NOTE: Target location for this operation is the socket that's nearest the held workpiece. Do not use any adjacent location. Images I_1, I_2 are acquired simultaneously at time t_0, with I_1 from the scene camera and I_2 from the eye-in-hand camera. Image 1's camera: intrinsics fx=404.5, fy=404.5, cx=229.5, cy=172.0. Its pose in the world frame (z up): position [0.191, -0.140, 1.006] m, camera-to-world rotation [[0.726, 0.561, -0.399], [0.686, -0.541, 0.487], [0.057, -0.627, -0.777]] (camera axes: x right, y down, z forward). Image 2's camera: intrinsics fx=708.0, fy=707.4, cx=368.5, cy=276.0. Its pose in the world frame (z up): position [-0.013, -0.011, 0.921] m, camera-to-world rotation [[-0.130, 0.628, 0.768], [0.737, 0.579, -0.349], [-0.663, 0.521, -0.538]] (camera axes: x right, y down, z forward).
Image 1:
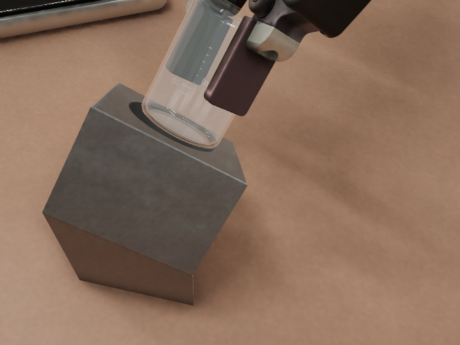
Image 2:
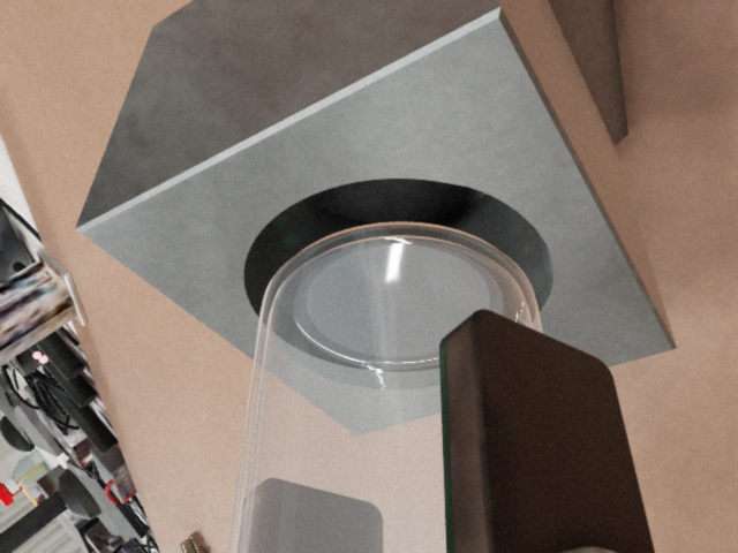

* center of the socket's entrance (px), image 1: [173, 126]
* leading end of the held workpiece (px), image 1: [178, 129]
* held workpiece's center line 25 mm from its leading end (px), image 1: [201, 85]
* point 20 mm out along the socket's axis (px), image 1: [191, 91]
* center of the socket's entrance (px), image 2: [397, 290]
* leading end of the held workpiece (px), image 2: [397, 304]
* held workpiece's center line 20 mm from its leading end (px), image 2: [400, 414]
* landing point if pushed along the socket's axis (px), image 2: [397, 302]
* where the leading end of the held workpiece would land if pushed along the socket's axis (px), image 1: [177, 129]
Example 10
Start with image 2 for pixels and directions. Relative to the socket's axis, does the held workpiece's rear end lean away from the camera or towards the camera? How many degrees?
0.2° towards
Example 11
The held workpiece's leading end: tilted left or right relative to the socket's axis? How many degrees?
0.9° left
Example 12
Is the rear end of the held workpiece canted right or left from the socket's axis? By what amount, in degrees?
0.9° right
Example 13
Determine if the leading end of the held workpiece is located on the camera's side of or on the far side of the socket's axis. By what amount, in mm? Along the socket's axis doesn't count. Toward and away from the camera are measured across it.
3 mm to the far side
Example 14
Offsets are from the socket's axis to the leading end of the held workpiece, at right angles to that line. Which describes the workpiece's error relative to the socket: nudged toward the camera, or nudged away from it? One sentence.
It's nudged away from the camera.
